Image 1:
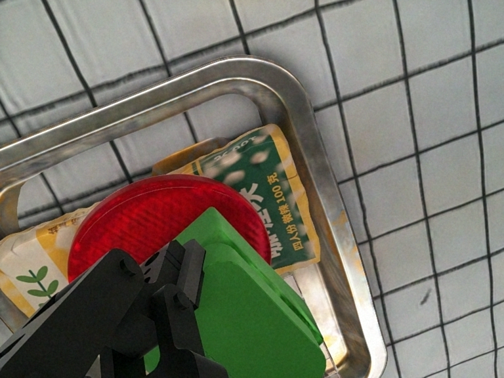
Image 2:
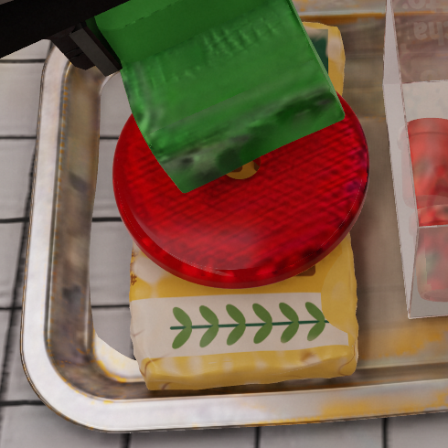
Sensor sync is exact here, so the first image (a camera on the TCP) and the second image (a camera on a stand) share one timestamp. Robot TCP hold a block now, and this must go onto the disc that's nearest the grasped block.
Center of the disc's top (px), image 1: (173, 273)
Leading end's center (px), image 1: (207, 302)
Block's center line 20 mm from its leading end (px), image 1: (211, 323)
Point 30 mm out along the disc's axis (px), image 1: (178, 314)
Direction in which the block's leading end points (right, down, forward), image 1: [-0.17, -0.21, 0.96]
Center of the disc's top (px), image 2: (239, 161)
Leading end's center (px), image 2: (240, 93)
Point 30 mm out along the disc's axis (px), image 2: (233, 120)
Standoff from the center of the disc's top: 27.6 mm
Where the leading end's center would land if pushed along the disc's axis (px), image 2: (245, 132)
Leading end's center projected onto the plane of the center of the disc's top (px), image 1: (199, 266)
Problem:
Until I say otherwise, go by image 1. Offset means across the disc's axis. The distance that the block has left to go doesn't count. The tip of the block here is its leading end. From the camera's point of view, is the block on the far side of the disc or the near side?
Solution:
The near side
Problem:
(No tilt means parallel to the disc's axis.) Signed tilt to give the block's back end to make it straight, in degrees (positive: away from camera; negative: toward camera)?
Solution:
+15°
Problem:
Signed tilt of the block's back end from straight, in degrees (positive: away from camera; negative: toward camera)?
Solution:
-15°
